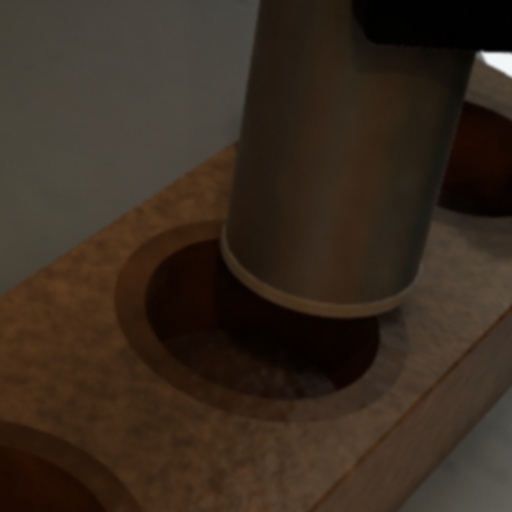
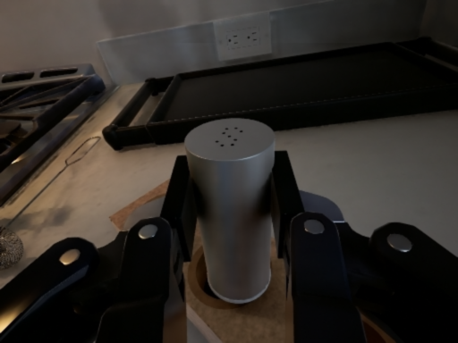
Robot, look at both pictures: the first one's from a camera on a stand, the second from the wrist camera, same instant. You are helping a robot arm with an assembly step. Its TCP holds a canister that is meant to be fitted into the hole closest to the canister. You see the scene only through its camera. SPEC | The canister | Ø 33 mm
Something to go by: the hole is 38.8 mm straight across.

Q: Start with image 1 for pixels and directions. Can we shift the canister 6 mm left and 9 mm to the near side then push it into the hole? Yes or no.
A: No. Tilt the canister's tail end 4 degrees right and 4 degrees to the near side, pivoting on its lower end. Then make that move, and push it straight in.
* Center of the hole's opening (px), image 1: [263, 314]
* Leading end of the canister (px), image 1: [320, 257]
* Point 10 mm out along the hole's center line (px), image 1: [276, 266]
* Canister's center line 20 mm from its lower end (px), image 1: [343, 149]
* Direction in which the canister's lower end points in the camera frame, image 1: [-0.15, 0.73, 0.66]
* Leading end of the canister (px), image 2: [238, 273]
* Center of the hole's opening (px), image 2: [229, 266]
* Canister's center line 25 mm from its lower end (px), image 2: [236, 241]
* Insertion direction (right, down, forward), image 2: [0.15, 0.79, 0.59]
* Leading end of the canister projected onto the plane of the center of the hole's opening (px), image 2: [240, 280]
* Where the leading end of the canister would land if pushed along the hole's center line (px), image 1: [310, 290]
